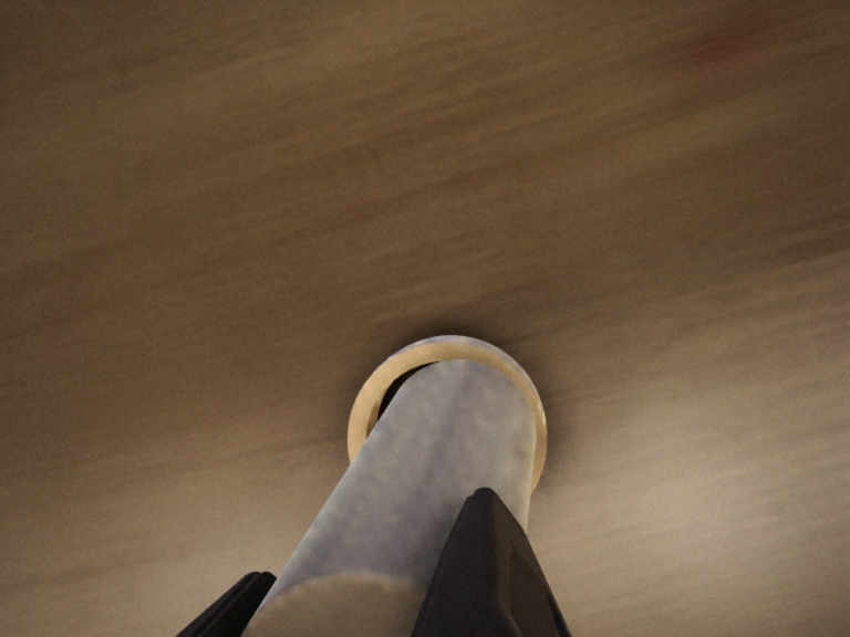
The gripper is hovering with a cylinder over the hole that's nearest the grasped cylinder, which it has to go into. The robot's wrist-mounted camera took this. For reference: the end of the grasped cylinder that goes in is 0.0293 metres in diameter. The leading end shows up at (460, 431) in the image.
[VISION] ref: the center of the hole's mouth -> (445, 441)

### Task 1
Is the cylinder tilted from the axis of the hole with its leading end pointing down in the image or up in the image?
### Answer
Up
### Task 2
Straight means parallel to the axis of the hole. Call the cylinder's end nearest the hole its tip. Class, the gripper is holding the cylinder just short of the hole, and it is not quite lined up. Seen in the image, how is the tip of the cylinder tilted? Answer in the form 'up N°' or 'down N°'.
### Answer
up 7.8°
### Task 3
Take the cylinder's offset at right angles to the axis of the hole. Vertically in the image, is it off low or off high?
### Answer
High
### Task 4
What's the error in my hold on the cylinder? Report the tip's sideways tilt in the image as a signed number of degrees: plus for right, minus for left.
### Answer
2.7°
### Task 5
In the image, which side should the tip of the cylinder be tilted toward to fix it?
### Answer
Left
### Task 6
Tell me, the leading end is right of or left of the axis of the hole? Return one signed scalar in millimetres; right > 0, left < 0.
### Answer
3.3
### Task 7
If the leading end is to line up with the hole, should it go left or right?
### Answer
Left
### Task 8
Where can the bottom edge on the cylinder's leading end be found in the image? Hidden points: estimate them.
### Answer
(461, 501)
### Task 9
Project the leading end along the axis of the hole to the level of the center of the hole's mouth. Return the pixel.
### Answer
(462, 426)
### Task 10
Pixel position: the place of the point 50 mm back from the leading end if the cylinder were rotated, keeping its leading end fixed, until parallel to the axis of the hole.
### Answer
(440, 496)
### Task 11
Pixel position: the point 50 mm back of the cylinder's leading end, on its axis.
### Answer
(424, 541)
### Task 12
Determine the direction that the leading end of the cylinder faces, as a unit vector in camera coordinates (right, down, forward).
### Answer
[0.14, -0.20, 0.97]
